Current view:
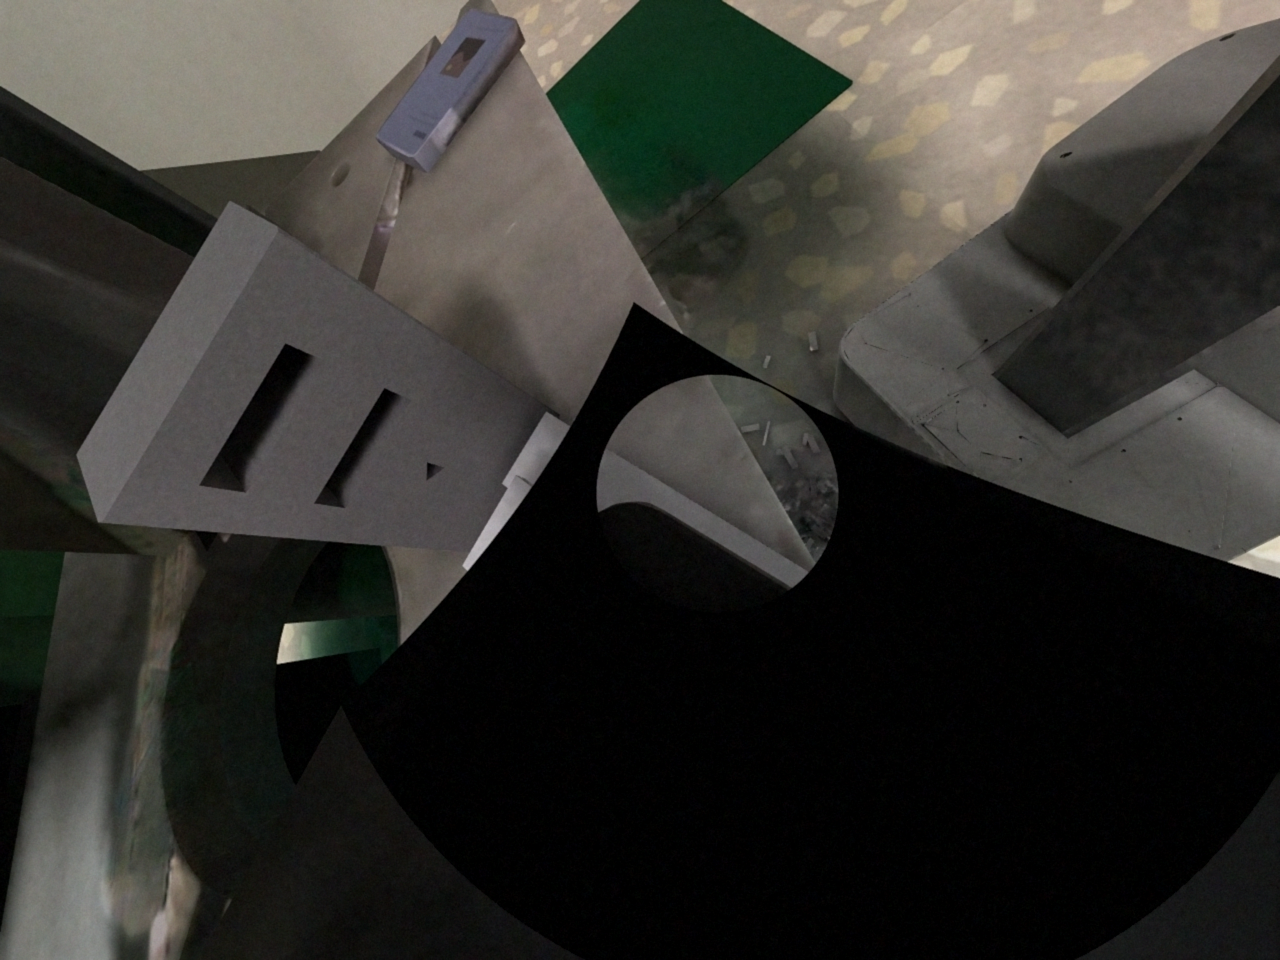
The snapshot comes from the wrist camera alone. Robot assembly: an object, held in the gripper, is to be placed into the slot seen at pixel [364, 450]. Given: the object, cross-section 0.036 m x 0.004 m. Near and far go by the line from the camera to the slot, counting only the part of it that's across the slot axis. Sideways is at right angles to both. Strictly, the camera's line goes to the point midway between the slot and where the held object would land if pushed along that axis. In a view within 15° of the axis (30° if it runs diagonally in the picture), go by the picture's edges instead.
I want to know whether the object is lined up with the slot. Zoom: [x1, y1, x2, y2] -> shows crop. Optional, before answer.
[210, 310, 540, 640]
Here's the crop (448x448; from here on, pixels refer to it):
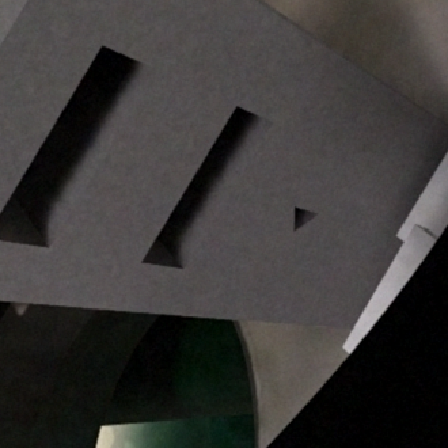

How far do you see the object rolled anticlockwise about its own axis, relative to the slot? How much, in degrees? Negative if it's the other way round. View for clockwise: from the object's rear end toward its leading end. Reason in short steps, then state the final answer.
Across its leading end, its midline runs from x=348, y=347 to x=420, y=225
Matched to the slot, that would run from x=346, y=347 to x=422, y=226
So it's rolled about 2° anticlockwise
Answer: 2

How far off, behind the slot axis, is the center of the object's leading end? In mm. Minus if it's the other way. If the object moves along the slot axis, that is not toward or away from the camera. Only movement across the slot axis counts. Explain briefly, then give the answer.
Leading end at x=384, y=286, slot at x=209, y=190
Gap along the axis ≈ 34.1 mm
Pushed straight in, it lands at x=310, y=223
Its miss has a component of 89.8 px away from the viewer
Scale that way ≈ 3.33 px/mm
Offset = 89.8 / 3.33 = 27.0 mm
Answer: 27.0

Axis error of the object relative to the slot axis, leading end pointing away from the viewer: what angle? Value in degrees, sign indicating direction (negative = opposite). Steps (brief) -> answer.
If it were straight, the object would be seen about 51° from end-on
It's seen about 53° from end-on
Its rear end leans 53 - 51 = 2° away from the viewer, so its leading end points toward the viewer
Answer: -2
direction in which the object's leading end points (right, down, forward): [-0.77, -0.49, 0.42]
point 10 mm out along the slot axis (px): x=229, y=210
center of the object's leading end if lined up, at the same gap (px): x=286, y=264
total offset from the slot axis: 28.9 mm
